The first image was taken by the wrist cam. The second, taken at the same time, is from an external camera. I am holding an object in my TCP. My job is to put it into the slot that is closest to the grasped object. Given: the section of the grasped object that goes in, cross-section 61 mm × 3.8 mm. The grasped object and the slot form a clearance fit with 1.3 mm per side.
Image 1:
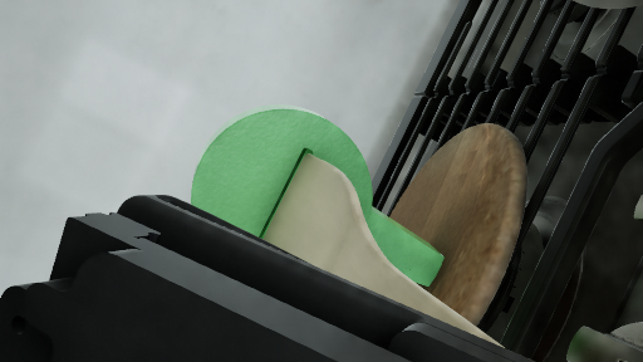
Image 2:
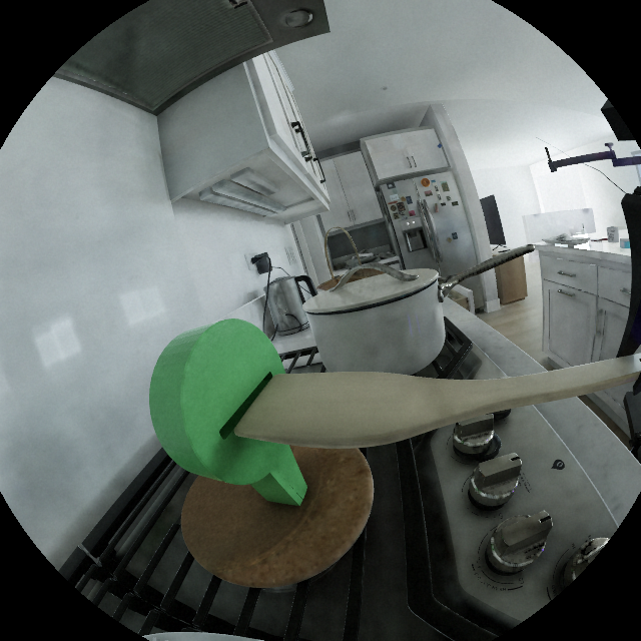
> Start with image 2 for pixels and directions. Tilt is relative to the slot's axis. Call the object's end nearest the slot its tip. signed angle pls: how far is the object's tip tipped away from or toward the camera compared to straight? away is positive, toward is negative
-8°

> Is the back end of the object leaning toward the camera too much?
No

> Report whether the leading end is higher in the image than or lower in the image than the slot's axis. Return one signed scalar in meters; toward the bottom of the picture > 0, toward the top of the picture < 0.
0.000

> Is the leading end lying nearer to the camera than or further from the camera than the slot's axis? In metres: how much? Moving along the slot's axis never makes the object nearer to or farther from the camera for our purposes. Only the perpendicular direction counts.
0.000 m

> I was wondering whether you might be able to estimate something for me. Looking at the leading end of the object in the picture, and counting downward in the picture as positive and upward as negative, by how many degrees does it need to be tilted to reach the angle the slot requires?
+6°

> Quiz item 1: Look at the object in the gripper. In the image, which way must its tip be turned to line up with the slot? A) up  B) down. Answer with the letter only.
B

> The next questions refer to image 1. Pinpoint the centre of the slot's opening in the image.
[283, 200]

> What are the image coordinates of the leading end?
[283, 201]

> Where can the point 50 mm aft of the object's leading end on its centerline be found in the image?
[310, 225]

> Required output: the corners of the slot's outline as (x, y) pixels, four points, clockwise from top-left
[304, 146], [314, 151], [263, 253], [252, 248]

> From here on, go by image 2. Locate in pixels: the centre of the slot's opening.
[250, 401]

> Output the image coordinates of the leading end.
[255, 400]

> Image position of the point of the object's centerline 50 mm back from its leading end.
[340, 404]

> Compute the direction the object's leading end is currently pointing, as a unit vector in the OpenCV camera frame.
[-0.97, 0.06, 0.26]

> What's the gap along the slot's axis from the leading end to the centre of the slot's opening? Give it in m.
0.004 m

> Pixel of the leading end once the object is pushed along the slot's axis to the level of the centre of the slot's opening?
[249, 400]

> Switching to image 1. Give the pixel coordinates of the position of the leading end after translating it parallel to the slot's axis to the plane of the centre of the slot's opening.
[282, 199]
